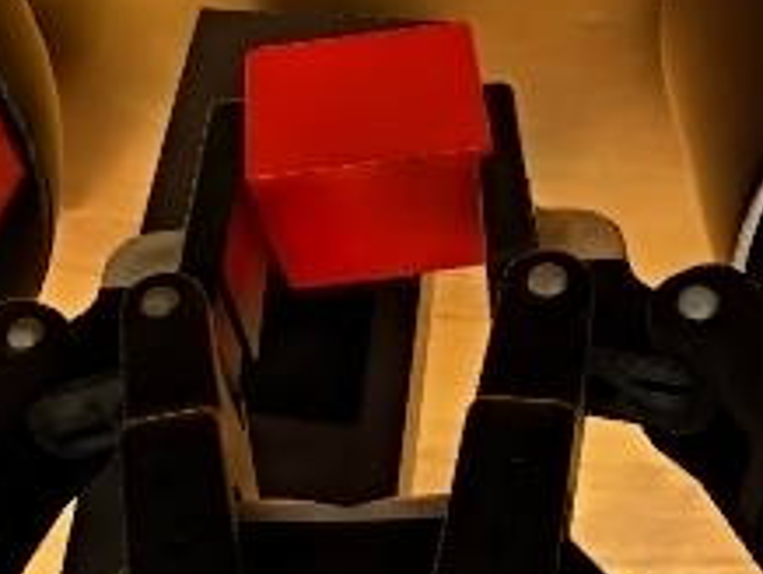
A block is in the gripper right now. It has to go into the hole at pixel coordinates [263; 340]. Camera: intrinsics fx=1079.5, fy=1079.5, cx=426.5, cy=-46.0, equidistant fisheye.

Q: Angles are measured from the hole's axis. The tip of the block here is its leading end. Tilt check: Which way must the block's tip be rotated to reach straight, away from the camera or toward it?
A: The tip must be rotated 5° away from the camera.

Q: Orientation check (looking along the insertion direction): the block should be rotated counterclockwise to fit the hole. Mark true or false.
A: False

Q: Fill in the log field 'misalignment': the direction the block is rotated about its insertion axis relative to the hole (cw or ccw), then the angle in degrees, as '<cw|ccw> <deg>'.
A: ccw 12

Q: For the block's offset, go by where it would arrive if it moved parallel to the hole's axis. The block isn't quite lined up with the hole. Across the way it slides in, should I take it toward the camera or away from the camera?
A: toward

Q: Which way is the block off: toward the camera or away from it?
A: Away from the camera, 2.6 mm.

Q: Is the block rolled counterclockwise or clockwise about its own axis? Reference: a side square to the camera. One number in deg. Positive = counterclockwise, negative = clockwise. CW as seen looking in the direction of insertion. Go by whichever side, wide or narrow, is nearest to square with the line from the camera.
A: -6

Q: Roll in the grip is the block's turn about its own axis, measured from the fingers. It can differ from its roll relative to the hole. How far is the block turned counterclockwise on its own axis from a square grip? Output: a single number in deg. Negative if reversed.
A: 4

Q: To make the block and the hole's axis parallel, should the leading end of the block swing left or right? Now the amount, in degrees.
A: Left, 1 degree
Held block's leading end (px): (389, 217)
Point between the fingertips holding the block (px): (371, 129)
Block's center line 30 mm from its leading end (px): (366, 115)
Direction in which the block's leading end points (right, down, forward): [0.09, 0.71, 0.70]
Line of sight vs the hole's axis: 23 degrees
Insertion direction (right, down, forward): [0.04, 0.65, 0.76]
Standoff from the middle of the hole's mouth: 30.8 mm
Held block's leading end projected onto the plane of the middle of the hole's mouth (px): (400, 286)
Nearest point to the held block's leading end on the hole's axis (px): (232, 278)
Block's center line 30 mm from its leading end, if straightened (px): (374, 128)
